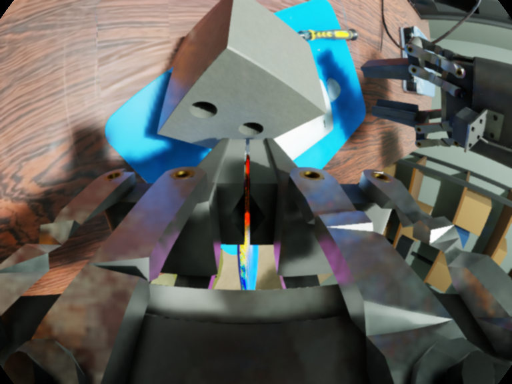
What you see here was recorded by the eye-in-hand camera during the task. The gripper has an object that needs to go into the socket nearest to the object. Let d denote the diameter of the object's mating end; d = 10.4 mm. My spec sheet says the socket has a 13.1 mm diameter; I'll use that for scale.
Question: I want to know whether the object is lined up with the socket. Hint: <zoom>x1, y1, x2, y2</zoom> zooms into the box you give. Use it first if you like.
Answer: <zoom>150, 90, 300, 240</zoom>
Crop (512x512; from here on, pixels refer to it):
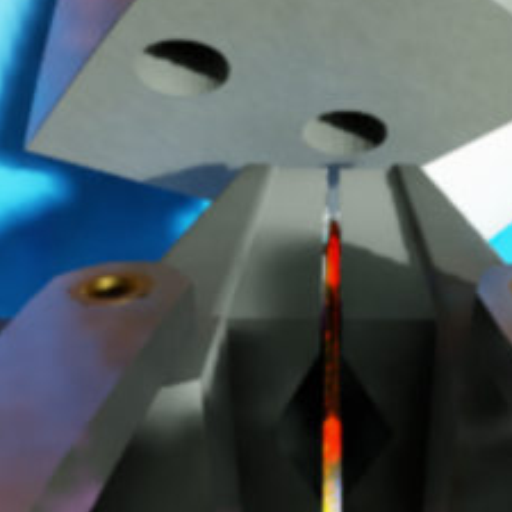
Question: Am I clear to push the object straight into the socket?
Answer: Not yet. Swing the object's tail end 19° to the near side, pivoting on its leading end. Move the object 1.8 mm right. Then slide it straight in.
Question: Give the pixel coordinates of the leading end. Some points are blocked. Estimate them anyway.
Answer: (334, 220)
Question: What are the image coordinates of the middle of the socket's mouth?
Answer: (345, 133)
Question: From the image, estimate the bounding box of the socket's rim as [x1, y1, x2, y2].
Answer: [302, 110, 387, 154]
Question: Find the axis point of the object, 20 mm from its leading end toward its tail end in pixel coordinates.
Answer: (333, 356)
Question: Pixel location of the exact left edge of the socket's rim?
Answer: (302, 134)
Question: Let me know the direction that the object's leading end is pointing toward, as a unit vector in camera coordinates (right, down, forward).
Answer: [0.00, -1.00, -0.08]
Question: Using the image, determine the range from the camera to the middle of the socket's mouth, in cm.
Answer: 11.4 cm
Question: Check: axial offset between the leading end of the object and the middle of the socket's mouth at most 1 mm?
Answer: No
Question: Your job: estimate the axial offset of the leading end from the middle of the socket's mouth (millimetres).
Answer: 14.6
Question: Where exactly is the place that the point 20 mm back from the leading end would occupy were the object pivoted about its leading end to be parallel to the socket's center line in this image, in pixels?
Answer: (335, 352)
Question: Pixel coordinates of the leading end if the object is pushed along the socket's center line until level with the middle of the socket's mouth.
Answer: (333, 135)
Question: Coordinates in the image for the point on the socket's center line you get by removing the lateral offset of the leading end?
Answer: (346, 218)
